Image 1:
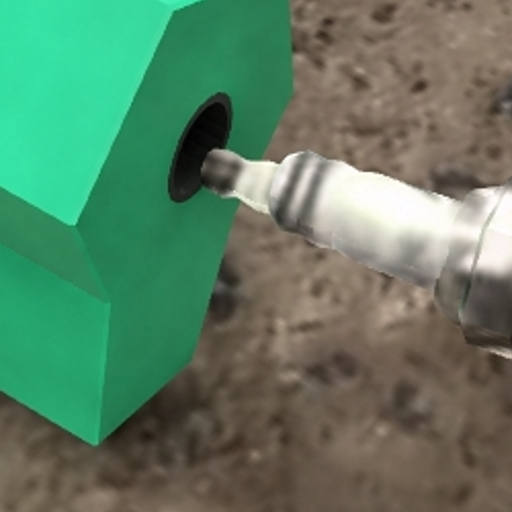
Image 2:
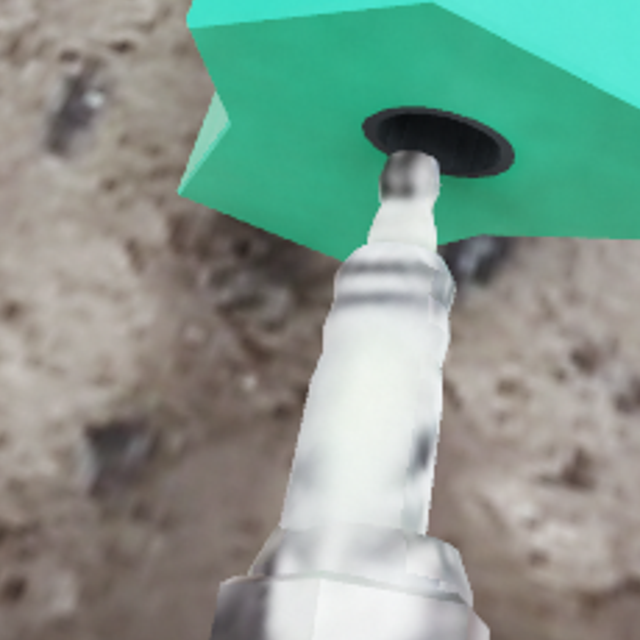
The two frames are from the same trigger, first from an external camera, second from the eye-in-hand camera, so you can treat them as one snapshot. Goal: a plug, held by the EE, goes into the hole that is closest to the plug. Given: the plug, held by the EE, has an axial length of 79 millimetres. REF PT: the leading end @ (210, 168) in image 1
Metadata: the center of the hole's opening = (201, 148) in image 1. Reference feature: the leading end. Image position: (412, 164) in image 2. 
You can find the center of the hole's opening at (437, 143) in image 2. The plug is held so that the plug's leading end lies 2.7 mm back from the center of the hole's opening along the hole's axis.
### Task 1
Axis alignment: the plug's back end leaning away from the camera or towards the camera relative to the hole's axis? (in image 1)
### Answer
Towards
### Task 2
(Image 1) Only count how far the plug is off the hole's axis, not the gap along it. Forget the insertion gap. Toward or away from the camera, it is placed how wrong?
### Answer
Too much toward the camera
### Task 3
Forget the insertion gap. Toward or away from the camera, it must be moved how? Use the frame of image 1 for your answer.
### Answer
Away from the camera
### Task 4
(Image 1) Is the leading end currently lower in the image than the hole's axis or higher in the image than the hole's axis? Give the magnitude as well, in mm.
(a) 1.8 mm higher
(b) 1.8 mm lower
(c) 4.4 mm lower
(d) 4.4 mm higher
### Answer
b
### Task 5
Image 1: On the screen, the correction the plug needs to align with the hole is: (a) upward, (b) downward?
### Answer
(a) upward
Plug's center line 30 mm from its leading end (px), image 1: (419, 235)
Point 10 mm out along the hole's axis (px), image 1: (264, 182)
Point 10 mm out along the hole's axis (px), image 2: (411, 238)
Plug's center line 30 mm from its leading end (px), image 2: (362, 479)
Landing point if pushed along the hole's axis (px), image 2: (419, 139)
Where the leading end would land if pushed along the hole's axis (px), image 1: (193, 159)
